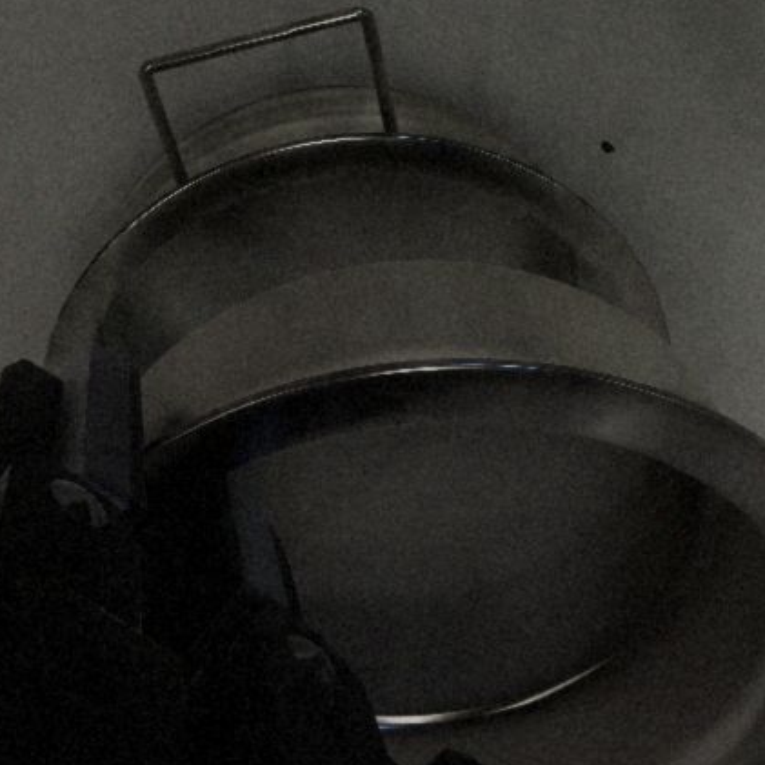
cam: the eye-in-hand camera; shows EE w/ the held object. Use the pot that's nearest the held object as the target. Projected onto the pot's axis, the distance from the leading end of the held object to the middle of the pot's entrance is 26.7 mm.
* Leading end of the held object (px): (404, 515)
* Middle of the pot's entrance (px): (355, 422)
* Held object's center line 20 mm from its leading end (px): (422, 637)
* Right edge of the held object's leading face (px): (725, 471)
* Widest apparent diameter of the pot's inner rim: 558 px
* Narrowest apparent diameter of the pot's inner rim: 443 px
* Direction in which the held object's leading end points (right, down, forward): [0.02, -0.50, 0.86]
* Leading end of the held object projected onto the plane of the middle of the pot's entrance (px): (378, 395)
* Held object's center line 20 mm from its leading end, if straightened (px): (429, 631)
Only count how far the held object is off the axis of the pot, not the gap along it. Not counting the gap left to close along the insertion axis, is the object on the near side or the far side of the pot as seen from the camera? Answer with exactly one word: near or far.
near
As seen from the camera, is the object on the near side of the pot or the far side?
near
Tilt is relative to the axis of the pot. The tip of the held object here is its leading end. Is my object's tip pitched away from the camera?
No.
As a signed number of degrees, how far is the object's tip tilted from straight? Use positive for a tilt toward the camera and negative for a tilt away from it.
+2°
